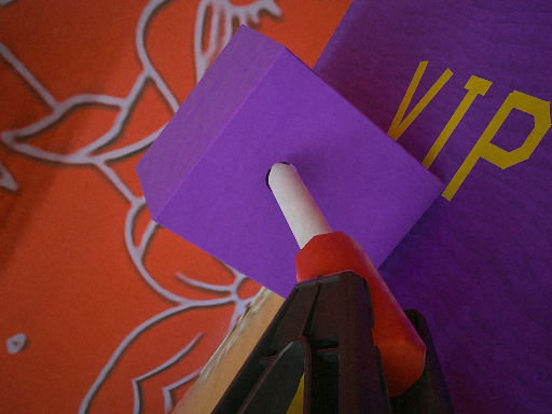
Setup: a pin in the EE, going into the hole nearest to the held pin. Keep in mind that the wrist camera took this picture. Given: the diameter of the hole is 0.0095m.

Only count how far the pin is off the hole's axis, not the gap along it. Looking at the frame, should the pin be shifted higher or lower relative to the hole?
Lower
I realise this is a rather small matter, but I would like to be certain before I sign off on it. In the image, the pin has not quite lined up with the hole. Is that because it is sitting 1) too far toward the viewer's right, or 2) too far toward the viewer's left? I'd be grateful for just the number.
2
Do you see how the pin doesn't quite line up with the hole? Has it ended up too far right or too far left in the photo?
It's ended up too far left.
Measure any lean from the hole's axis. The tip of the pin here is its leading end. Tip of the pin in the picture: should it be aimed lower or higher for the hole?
lower
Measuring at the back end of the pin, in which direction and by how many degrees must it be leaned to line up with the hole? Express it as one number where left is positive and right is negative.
-4°
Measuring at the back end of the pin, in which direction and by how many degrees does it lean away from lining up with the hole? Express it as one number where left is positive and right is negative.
+4°
